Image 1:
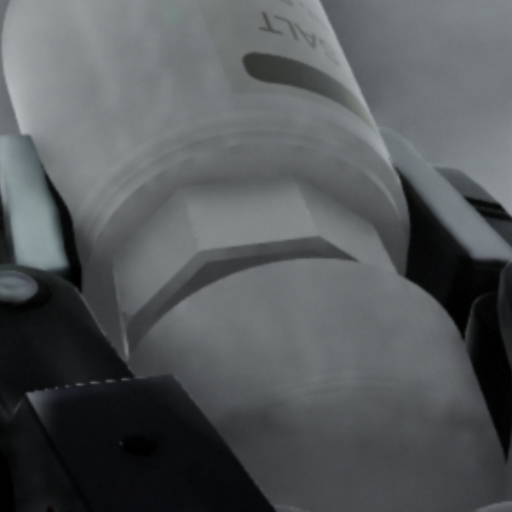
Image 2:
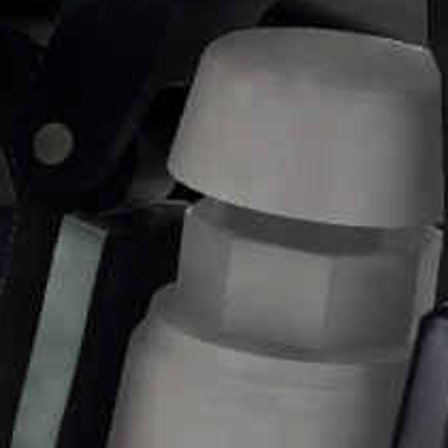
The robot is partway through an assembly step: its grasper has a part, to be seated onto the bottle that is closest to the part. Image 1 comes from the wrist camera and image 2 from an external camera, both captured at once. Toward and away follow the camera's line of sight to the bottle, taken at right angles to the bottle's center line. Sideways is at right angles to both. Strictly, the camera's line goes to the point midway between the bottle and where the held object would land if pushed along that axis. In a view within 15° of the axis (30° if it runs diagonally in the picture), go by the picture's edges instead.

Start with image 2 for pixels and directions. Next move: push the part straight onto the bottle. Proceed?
Not yet. Shift the part 2.4 mm further from the camera. Then guide it straight on.
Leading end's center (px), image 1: (288, 404)
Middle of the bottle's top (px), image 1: (267, 351)
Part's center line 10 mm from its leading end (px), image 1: (319, 486)
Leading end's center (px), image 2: (321, 183)
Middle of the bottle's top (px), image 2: (315, 221)
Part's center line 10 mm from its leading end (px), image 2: (335, 93)
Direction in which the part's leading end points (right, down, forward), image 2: [-0.16, 0.97, 0.20]
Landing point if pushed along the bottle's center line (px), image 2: (316, 227)
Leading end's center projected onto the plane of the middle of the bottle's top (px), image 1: (276, 368)
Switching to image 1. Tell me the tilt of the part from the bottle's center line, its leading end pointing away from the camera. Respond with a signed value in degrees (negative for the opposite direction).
1
